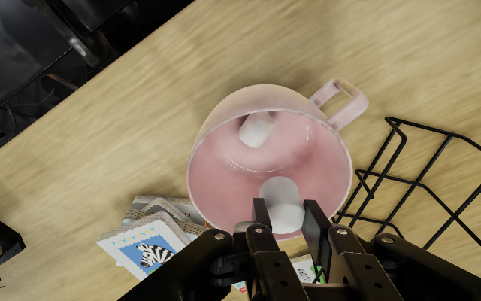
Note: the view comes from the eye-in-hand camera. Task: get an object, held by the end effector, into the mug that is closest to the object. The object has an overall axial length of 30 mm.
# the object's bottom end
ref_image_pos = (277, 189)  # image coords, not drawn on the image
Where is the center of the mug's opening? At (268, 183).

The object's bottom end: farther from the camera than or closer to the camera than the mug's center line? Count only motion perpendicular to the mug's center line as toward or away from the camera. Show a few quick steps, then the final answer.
Leading end at (277, 189), mug at (268, 183)
Gap along the axis ≈ 14.8 mm
Pushed straight in, it lands at (275, 177)
Its miss has a component of 4.7 px closer to the camera
Scale that way ≈ 1.04 px/mm
Offset = 4.7 / 1.04 = 4.5 mm
So: Closer

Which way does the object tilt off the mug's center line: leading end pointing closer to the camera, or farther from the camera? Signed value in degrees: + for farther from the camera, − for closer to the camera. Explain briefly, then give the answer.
If it were straight, the object would be seen about 40° from end-on
It's seen about 41° from end-on
Its back end leans 41 - 40 = 1° farther from the camera, so its leading end points closer to the camera
So: -1

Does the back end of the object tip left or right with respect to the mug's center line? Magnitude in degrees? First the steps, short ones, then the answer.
Leading end at (277, 189)
20 mm back along its center line: (281, 209)
If it were straight, that would be at (280, 209)
The difference has a component of 0.9 px right
At about 1.55 px/mm, that's 0.9 / 1.55 = 0.6 mm
Its back end leans asin(0.6 / 20) = 2° that way, so its leading end points left
So: Right, 2°

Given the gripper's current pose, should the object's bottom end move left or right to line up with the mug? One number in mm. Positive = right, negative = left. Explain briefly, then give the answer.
Leading end at (277, 189), mug at (268, 183)
Gap along the axis ≈ 14.8 mm
Pushed straight in, it lands at (275, 177)
Its miss has a component of 7.9 px right
Scale that way ≈ 1.31 px/mm
Offset = 7.9 / 1.31 = 6.0 mm
So: -6.0
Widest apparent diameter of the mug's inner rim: 160 px
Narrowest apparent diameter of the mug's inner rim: 128 px
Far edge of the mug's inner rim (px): (276, 237)
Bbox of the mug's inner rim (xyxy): [189, 108, 348, 237]
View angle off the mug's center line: 38°
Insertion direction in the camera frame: [0.01, -0.51, 0.86]
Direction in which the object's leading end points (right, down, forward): [-0.02, -0.52, 0.86]
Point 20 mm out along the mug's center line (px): (270, 200)
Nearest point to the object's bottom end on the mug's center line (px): (269, 195)
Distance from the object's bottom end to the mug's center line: 7.6 mm
